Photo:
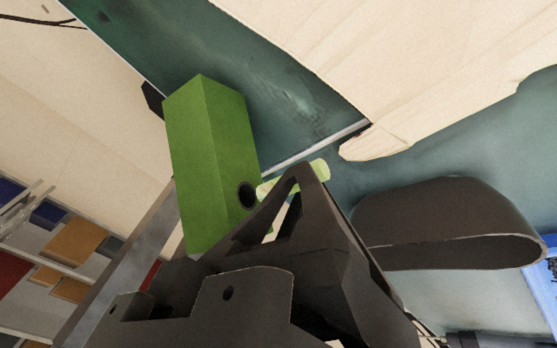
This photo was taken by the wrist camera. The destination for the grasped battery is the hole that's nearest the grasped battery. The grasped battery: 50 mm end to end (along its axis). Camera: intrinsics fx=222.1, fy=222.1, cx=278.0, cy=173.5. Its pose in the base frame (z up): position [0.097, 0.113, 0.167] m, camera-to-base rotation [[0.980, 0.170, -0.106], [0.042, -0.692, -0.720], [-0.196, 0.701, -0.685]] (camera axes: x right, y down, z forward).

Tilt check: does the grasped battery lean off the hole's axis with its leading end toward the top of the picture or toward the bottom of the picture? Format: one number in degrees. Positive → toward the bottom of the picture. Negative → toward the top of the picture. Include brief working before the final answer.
Leading end at (261, 195)
50 mm back along its center line: (325, 168)
If it were straight, that would be at (328, 177)
The difference has a component of 9.5 px toward the top of the picture
At about 1.71 px/mm, that's 9.5 / 1.71 = 5.6 mm
Its rear end leans asin(5.6 / 50) = 6° that way, so its leading end points toward the bottom of the picture
Answer: 6
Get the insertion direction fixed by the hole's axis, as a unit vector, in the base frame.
[-0.82, -0.58, 0.00]
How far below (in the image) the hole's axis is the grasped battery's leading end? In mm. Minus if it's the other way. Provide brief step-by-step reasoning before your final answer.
Leading end at (261, 195), hole at (247, 195)
Gap along the axis ≈ 7.3 mm
Pushed straight in, it lands at (253, 197)
Its miss has a component of 3.3 px toward the bottom of the picture
Scale that way ≈ 1.43 px/mm
Offset = 3.3 / 1.43 = 2.3 mm
Answer: 2.3
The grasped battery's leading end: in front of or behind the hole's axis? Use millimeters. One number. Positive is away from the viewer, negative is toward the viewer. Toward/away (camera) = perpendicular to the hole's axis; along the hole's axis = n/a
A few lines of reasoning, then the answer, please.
Leading end at (261, 195), hole at (247, 195)
Gap along the axis ≈ 7.3 mm
Pushed straight in, it lands at (253, 197)
Its miss has a component of 5.4 px away from the viewer
Scale that way ≈ 0.9 px/mm
Offset = 5.4 / 0.9 = 6.0 mm
Answer: 6.0
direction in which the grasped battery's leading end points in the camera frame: [-0.80, 0.37, 0.48]
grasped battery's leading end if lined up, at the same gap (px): (255, 193)
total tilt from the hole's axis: 6°
